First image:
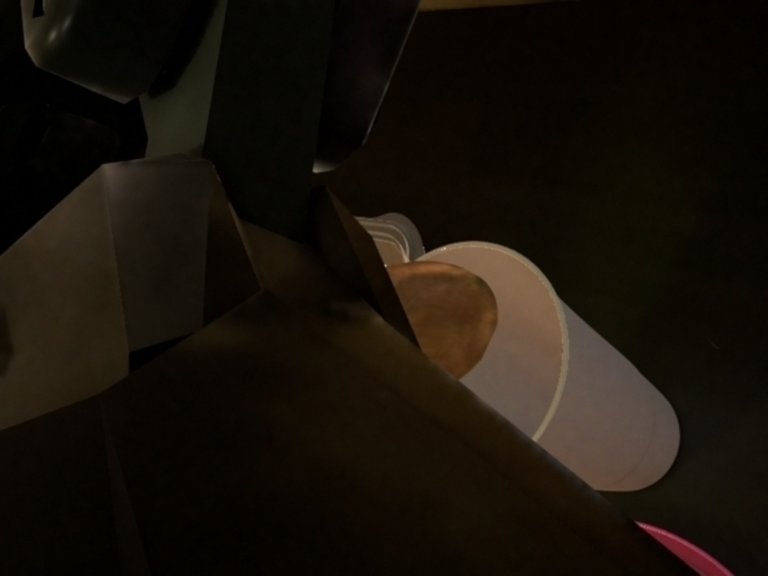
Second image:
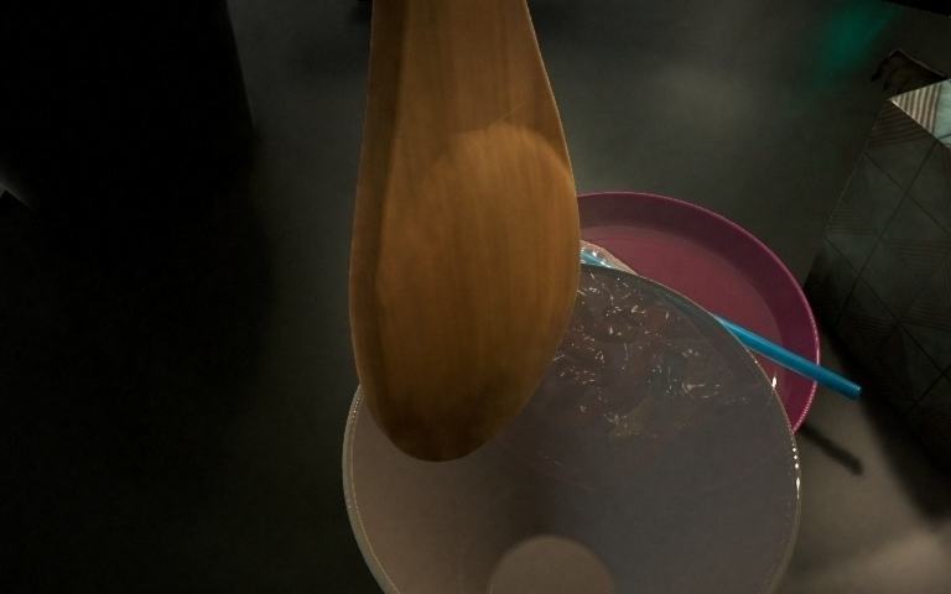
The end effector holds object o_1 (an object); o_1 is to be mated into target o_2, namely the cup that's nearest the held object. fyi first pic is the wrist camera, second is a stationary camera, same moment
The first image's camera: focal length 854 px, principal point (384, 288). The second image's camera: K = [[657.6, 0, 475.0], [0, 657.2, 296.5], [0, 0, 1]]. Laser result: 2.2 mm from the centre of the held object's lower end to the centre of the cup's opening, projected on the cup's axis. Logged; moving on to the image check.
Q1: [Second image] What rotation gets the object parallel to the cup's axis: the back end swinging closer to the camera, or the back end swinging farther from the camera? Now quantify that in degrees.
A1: closer, 12 deg

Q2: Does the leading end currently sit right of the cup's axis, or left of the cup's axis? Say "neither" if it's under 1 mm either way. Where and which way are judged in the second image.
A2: left

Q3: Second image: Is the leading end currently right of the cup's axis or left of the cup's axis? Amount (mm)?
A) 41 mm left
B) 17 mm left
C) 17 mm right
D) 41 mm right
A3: B

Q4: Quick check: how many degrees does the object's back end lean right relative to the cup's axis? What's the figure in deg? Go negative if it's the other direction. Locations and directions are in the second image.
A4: -1
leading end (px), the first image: (484, 339)
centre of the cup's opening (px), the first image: (450, 358)
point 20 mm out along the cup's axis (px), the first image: (420, 346)
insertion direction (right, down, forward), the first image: [0.61, 0.30, 0.74]
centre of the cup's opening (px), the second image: (562, 434)
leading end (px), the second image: (482, 434)
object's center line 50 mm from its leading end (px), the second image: (457, 253)
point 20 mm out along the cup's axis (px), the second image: (564, 390)
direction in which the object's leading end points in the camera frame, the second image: [0.09, 0.75, 0.66]
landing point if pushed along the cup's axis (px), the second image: (483, 438)
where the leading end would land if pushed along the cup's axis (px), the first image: (487, 340)
